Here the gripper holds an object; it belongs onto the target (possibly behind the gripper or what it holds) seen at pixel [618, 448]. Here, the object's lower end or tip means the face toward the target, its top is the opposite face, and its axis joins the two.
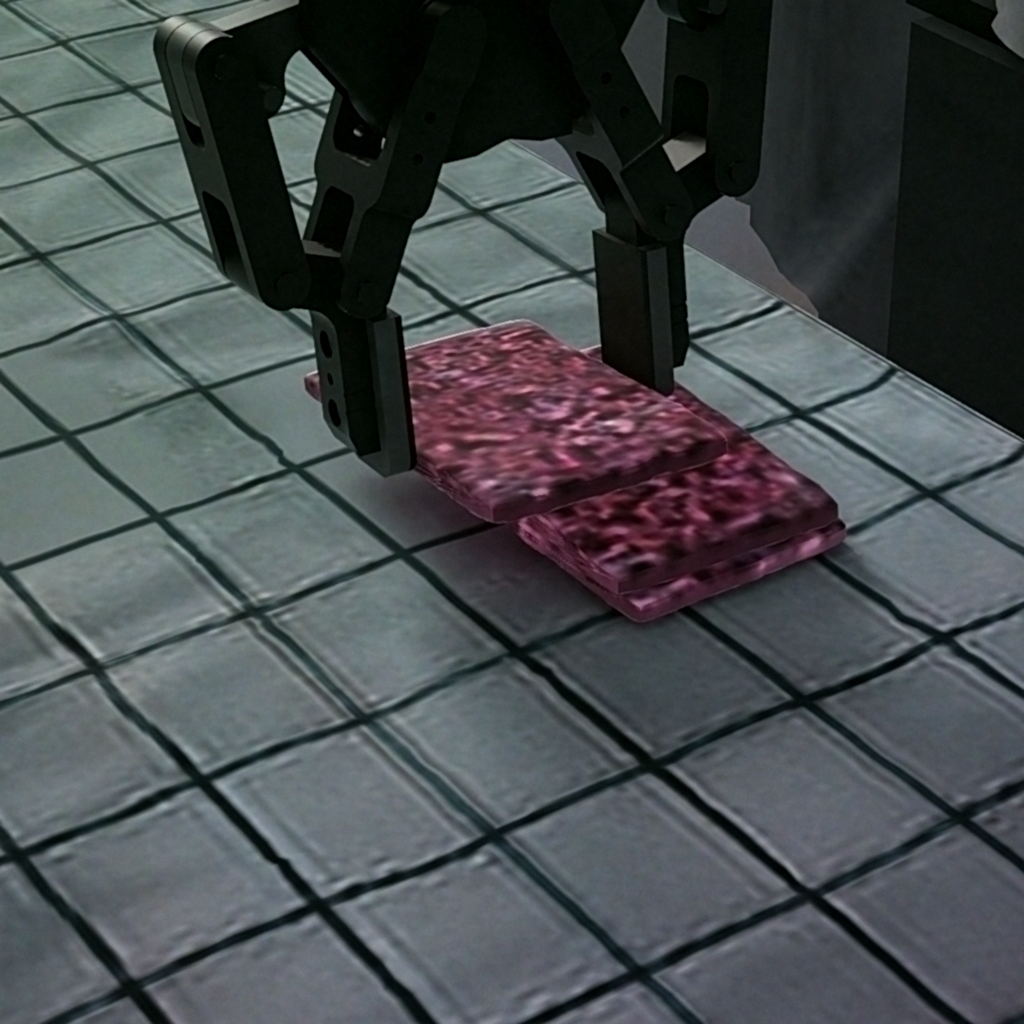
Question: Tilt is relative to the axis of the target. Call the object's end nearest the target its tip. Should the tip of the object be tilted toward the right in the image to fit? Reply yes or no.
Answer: no

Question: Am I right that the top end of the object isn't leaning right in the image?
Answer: Yes

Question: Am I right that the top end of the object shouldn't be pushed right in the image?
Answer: No

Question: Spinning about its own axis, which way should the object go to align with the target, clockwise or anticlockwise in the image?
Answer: It should go anticlockwise.

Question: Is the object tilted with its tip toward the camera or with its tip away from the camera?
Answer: It's tilted 7° with its tip toward the camera.

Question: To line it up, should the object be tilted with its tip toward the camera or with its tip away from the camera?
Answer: Tilt it 7° with its tip away from the camera.

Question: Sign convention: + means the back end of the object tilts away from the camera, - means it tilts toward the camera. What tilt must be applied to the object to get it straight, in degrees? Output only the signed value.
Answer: -7

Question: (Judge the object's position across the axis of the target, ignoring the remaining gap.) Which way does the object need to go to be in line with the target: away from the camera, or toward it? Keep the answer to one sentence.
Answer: It needs to go away from the camera.

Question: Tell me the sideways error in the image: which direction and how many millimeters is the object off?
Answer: Left, 25.1 mm

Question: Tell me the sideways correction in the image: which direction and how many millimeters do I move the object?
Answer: Right, 25.1 mm

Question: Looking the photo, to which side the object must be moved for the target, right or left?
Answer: Right
